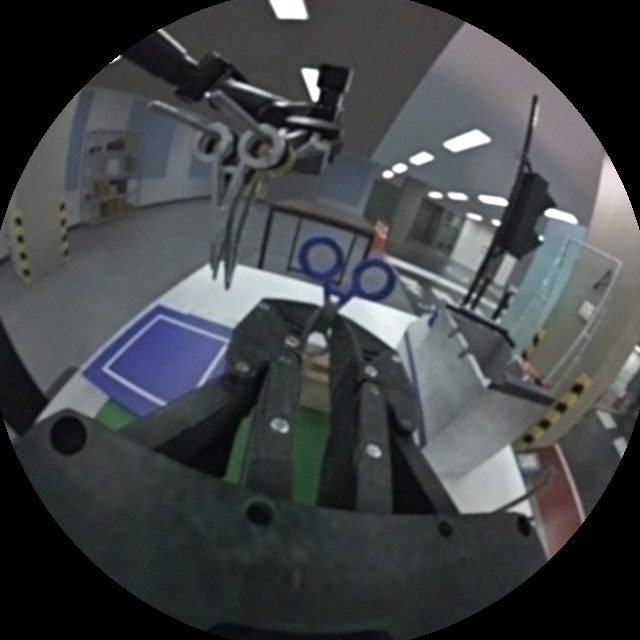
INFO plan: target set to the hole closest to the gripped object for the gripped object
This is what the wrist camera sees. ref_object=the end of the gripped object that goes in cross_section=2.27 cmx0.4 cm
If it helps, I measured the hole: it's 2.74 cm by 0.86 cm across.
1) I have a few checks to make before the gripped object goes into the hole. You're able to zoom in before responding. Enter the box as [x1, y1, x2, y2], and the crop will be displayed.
[210, 250, 380, 420]
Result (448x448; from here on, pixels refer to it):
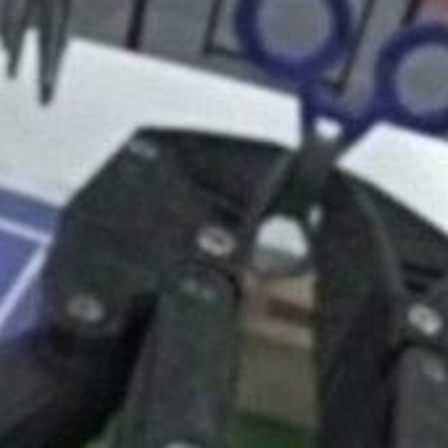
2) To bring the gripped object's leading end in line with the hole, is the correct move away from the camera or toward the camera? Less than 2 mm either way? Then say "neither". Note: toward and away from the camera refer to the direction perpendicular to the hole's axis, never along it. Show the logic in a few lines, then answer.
Bottom at (261, 277), hole at (316, 319)
Gap along the axis ≈ 3.7 mm
Pushed straight in, it lands at (258, 287)
Its miss has a component of 10.6 px away from the camera
Scale that way ≈ 2.43 px/mm
Offset = 10.6 / 2.43 = 4.4 mm
=> toward
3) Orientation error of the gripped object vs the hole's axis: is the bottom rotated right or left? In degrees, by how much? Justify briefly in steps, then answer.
Bottom at (261, 277)
50 mm back along its center line: (332, 120)
If it were straight, that would be at (312, 119)
The difference has a component of 18.5 px right
At about 4.29 px/mm, that's 18.5 / 4.29 = 4.3 mm
Its top leans asin(4.3 / 50) = 5° that way, so its bottom points left
=> left, 5°
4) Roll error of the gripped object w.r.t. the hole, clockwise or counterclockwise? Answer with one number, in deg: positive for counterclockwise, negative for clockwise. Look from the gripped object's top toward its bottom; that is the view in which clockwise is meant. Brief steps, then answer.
Across its bottom, its midline runs from (251, 274) to (271, 281)
Matched to the hole, that would run from (251, 274) to (271, 281)
So it's rolled about 0°
=> 0
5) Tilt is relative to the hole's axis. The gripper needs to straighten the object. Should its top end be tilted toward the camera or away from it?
toward
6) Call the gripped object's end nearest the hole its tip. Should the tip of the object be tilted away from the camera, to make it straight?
Yes
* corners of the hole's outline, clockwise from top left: (270, 296), (363, 321), (363, 343), (265, 317)
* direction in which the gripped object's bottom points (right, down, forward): [-0.36, 0.81, 0.46]
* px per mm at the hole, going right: 3.7
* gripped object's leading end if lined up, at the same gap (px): (320, 310)
